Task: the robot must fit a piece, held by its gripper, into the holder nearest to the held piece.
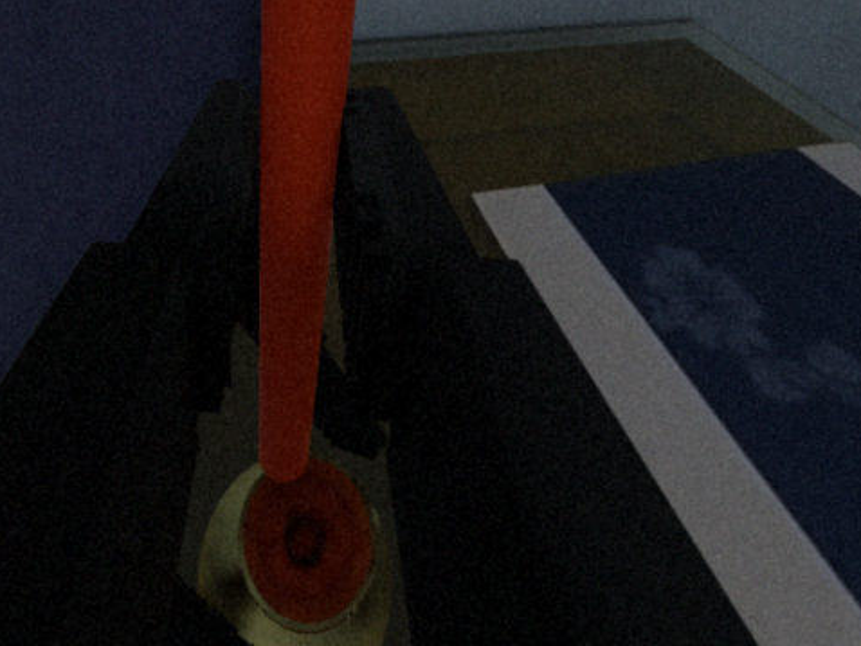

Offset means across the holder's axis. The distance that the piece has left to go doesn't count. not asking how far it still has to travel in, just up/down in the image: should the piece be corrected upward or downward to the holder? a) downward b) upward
a
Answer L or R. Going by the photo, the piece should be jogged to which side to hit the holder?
R
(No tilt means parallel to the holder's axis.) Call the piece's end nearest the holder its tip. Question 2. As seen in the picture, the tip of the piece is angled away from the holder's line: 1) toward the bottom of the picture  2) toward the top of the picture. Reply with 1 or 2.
1
